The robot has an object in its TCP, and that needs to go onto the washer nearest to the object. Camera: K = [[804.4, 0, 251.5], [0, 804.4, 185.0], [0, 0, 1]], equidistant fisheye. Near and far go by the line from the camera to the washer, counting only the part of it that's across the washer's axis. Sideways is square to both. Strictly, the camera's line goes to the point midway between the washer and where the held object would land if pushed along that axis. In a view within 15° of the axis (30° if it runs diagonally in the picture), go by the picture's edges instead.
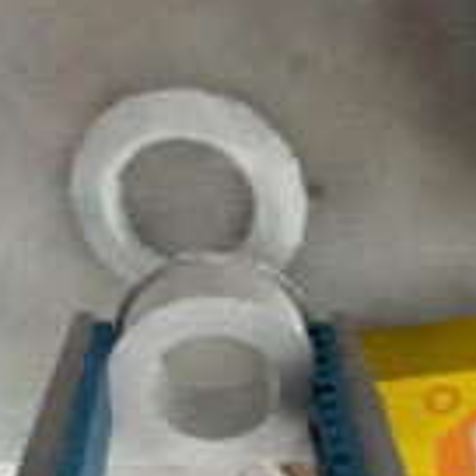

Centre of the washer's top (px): (184, 201)
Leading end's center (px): (213, 340)
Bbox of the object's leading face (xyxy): [114, 251, 313, 417]
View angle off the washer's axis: 27.3 deg
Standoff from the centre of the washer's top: 33 mm
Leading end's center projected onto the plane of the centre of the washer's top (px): (240, 256)
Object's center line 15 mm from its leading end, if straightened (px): (197, 389)
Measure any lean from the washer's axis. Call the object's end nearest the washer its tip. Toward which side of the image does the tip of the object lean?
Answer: Left
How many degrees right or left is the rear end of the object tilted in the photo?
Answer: 8.8° right.
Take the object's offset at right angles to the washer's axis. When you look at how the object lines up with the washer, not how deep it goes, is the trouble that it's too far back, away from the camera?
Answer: Yes
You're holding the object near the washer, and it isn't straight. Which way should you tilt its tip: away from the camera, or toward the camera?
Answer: toward
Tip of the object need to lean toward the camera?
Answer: Yes
